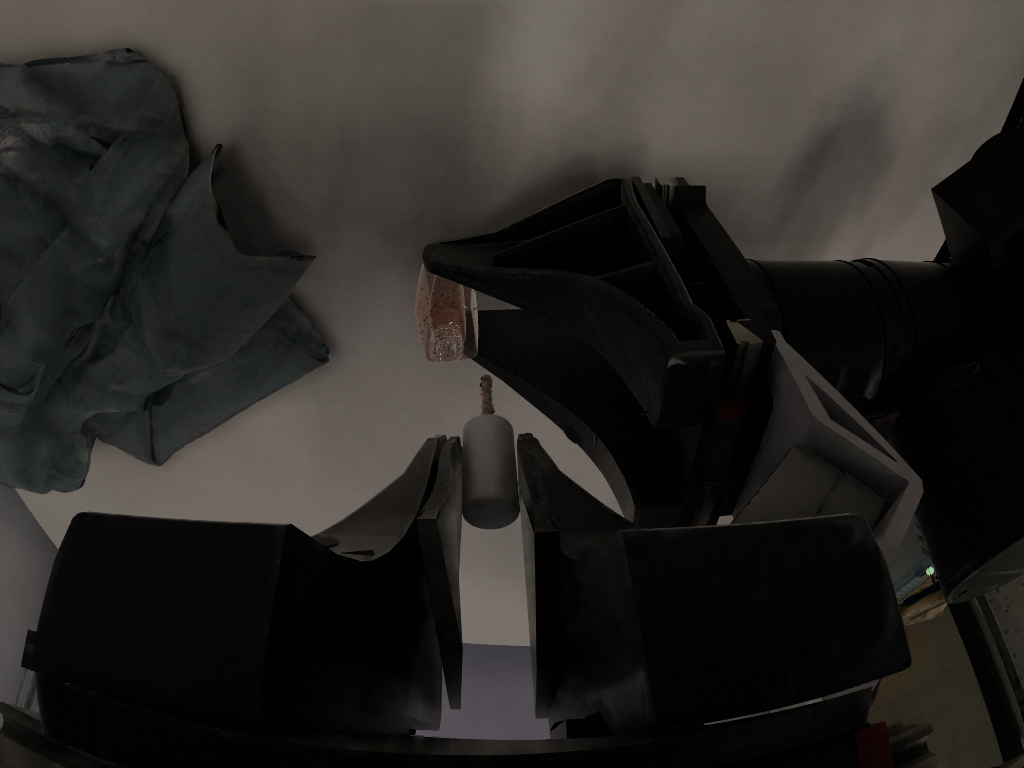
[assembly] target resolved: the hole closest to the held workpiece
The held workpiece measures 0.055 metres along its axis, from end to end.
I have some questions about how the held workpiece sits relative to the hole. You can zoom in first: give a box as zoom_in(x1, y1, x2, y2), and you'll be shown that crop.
zoom_in(380, 290, 540, 450)
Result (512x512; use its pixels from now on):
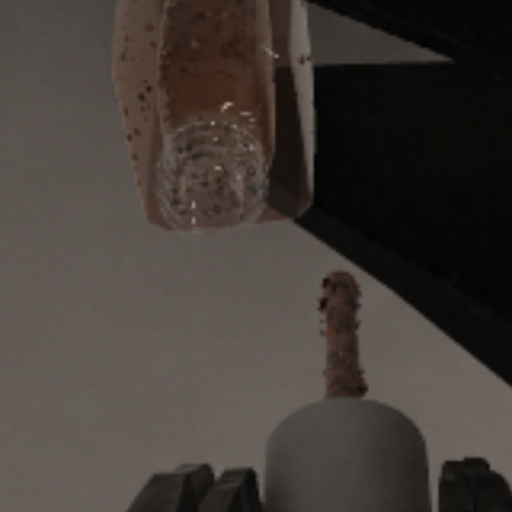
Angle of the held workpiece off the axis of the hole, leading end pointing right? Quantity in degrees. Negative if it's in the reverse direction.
-0.8
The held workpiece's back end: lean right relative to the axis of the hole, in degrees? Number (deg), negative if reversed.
0.8
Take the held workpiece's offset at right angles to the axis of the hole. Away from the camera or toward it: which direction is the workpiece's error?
Away from the camera.
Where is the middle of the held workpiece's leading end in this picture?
(338, 281)
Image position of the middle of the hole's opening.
(210, 204)
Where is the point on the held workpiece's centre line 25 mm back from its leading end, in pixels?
(344, 457)
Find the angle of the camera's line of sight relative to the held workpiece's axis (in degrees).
39.5°
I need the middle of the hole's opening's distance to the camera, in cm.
17.4 cm
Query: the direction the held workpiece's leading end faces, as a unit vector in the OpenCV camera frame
[-0.06, -0.64, 0.76]
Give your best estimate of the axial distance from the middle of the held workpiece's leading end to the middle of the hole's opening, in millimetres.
8.0 mm
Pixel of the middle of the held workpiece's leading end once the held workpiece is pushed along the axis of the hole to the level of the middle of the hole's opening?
(338, 232)
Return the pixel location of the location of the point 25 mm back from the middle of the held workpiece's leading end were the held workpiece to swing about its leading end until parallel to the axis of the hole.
(340, 463)
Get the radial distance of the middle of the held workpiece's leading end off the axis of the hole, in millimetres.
13.9 mm
